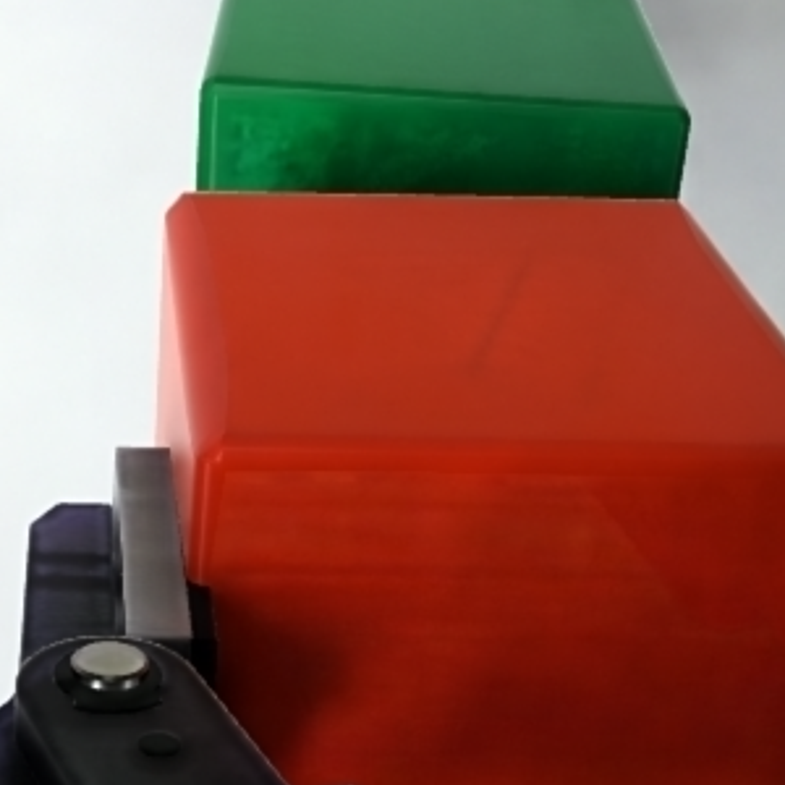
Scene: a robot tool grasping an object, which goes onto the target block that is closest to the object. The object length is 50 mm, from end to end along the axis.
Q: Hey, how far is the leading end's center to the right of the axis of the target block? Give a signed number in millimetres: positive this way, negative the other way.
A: -2
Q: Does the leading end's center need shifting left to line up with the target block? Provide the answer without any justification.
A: no
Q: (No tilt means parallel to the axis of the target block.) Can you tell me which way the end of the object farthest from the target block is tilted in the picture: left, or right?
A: Right
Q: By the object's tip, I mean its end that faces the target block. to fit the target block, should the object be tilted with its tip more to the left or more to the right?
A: right
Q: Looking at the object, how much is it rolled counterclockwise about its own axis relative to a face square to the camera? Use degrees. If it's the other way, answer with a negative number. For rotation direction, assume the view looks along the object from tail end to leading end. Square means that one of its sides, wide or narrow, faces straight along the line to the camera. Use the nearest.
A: -22
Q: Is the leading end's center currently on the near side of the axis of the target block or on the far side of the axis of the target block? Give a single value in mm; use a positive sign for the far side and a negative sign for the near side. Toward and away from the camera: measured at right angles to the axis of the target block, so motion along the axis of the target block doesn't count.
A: 4
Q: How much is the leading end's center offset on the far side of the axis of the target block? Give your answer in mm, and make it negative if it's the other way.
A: 4
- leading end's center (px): (406, 424)
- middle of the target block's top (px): (422, 316)
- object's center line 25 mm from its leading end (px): (453, 560)
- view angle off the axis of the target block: 26°
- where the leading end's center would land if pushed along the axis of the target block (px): (403, 349)
